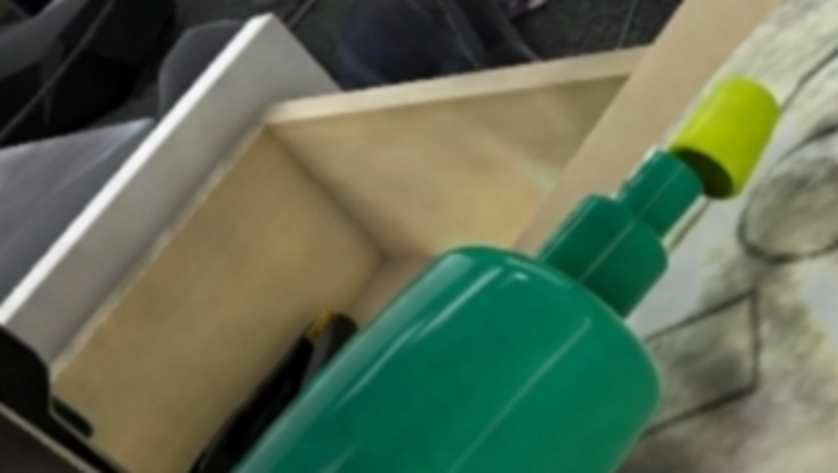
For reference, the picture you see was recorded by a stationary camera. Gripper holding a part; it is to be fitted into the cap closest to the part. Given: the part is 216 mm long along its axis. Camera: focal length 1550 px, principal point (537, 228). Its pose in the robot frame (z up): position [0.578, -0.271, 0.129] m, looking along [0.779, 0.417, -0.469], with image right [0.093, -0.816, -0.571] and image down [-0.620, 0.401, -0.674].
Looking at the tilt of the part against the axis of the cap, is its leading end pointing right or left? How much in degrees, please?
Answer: 7.5° right
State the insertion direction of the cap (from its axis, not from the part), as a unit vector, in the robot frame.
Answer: [0.85, -0.53, 0.00]
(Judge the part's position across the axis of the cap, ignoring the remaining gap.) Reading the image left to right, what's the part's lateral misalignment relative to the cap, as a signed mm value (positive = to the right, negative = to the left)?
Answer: -2.8 mm
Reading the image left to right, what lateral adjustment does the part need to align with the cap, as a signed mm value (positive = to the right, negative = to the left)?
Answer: +2.8 mm
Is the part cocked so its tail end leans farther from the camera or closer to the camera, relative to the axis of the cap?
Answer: Farther
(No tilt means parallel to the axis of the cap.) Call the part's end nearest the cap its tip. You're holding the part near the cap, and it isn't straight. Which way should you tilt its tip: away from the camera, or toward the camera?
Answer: away
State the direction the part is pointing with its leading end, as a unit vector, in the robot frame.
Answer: [0.71, -0.70, -0.01]
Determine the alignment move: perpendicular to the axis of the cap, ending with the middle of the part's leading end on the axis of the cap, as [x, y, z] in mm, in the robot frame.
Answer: [-0.6, -0.9, -2.7]
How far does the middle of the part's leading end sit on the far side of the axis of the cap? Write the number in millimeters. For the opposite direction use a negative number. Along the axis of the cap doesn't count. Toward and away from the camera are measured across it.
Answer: -0.7
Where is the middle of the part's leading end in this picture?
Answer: (678, 172)
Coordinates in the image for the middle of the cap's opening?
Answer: (702, 174)
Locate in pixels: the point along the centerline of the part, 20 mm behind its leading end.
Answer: (586, 279)
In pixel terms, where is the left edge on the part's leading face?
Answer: (654, 152)
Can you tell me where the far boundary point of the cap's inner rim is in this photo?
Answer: (692, 189)
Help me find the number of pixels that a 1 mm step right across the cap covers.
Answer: 7.3
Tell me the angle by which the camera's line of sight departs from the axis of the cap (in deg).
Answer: 59.2
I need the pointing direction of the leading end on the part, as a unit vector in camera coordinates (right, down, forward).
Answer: [0.64, -0.72, 0.27]
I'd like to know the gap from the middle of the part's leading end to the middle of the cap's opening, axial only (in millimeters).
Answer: 2.2
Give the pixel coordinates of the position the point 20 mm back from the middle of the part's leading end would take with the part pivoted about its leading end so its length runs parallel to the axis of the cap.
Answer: (606, 283)
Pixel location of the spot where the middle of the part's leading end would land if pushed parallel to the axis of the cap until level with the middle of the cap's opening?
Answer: (686, 161)
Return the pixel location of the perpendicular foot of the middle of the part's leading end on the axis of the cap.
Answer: (694, 185)
